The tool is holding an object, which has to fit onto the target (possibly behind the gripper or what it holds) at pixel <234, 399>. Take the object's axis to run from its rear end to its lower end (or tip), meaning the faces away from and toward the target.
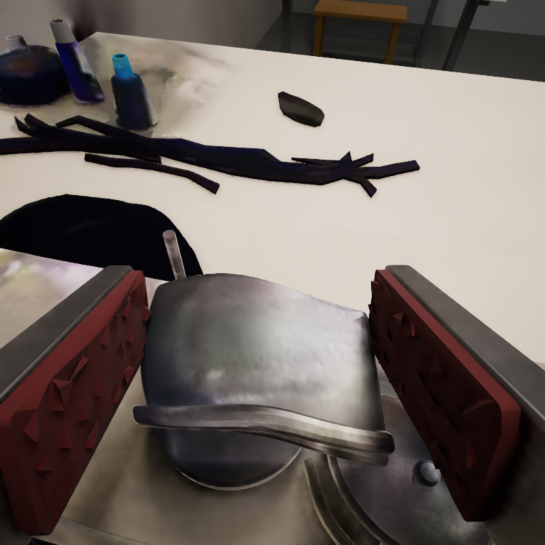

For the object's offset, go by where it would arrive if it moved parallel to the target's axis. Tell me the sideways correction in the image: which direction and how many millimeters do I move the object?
Left, 7.9 mm
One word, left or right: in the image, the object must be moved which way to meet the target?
left
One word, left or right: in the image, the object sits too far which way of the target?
right
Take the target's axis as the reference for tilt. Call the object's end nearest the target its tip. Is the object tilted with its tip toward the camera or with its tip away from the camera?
It's tilted 15.9° with its tip away from the camera.
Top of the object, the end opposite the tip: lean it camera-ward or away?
Away
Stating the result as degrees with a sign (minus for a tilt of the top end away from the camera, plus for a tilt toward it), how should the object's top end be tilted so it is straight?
-15.9°
